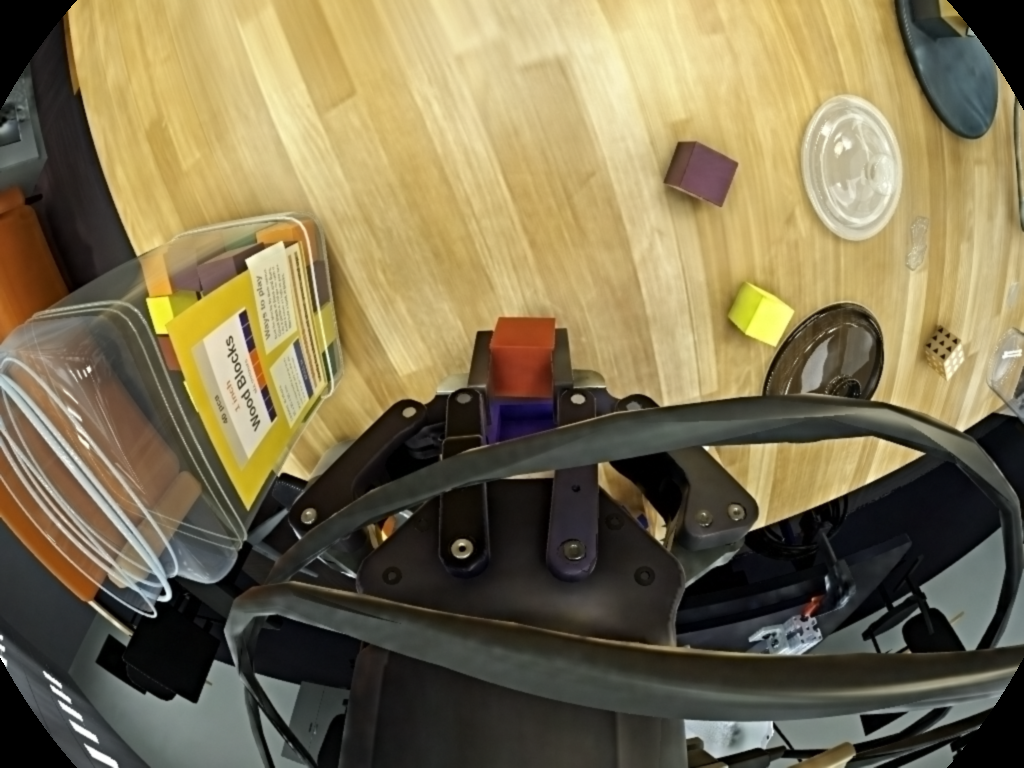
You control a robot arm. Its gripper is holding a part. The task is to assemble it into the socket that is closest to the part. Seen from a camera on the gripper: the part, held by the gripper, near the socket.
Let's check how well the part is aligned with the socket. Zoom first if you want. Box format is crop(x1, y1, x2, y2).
crop(430, 260, 640, 470)
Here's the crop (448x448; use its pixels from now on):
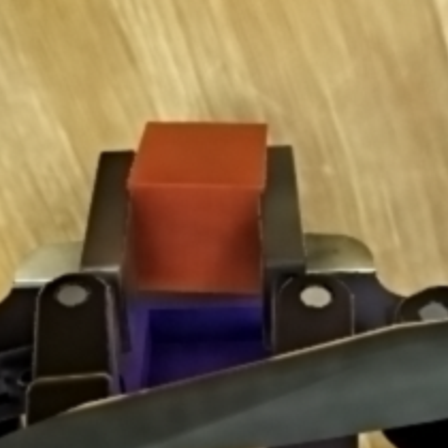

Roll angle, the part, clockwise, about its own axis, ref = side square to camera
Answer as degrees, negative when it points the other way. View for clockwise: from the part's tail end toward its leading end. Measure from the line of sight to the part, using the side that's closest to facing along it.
+7

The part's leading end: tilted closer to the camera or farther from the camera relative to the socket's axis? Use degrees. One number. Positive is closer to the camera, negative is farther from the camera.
-4

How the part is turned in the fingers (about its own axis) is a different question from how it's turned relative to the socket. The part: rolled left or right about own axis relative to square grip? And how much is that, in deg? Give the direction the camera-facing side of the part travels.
5 degrees left

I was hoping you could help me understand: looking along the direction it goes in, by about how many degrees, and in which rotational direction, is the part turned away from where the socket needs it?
5° clockwise
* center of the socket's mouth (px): (209, 345)
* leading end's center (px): (205, 255)
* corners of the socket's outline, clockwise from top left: (148, 309), (270, 306), (278, 386), (139, 389)
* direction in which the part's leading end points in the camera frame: [0.05, 0.80, 0.60]
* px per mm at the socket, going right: 4.3
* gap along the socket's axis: 26.1 mm
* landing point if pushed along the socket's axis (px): (209, 352)
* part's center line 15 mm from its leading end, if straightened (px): (202, 192)
